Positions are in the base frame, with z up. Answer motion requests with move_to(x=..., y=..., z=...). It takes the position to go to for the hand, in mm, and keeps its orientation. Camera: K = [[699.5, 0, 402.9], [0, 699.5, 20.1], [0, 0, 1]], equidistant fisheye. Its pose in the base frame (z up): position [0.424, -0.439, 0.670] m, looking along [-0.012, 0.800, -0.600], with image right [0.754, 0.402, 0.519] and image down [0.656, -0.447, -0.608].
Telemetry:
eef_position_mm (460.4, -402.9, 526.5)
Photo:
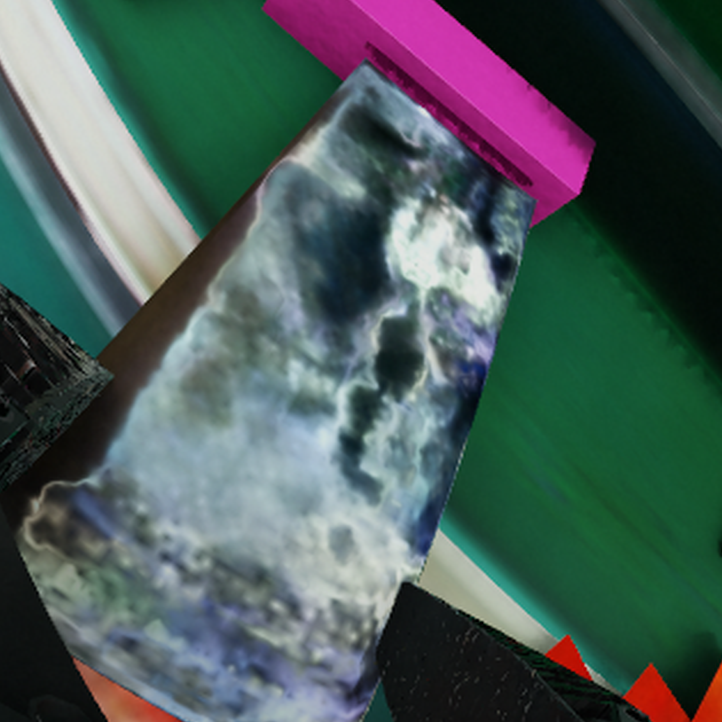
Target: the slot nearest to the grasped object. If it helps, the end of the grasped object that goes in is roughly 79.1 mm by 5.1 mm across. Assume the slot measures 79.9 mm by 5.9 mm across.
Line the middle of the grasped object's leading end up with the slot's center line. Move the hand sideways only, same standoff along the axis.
move_to(x=457.3, y=-402.9, z=523.7)

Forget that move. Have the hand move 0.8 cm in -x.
move_to(x=452.4, y=-402.9, z=526.5)
